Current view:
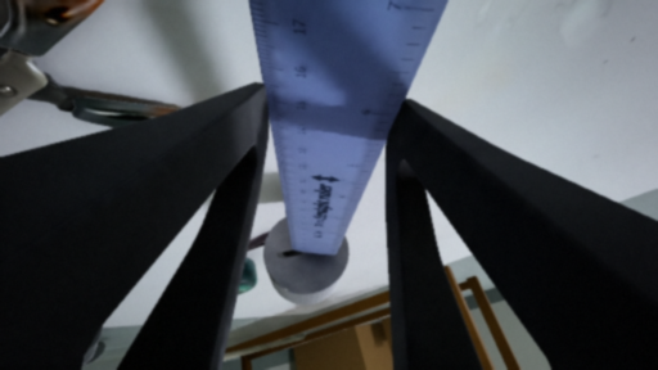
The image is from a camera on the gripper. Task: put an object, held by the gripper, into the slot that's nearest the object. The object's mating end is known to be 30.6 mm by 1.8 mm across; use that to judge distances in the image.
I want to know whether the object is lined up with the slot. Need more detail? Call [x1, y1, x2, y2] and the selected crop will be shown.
[250, 150, 390, 290]
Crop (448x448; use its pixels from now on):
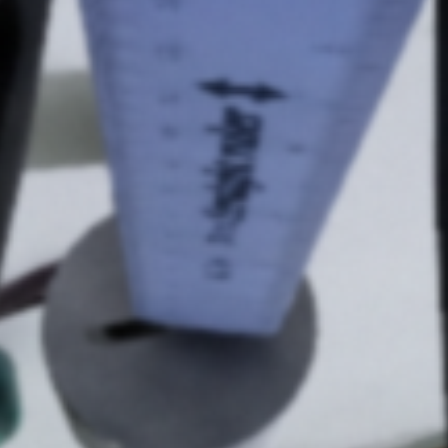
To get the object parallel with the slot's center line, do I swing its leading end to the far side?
No
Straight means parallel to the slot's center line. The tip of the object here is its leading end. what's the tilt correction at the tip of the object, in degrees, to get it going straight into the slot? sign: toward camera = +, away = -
+5.8°
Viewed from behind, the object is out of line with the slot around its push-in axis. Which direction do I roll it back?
Counterclockwise
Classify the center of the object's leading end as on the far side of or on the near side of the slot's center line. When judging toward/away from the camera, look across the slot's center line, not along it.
Near side
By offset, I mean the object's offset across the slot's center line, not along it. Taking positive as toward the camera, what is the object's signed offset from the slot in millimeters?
+2 mm
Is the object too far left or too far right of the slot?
right
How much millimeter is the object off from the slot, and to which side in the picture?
5 mm to the right
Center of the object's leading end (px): (206, 325)
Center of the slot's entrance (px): (180, 318)
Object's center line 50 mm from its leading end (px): (213, 263)
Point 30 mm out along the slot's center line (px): (182, 268)
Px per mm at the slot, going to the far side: 4.5
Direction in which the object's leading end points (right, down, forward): [-0.07, 0.41, 0.91]
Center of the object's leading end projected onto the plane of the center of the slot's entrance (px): (206, 327)
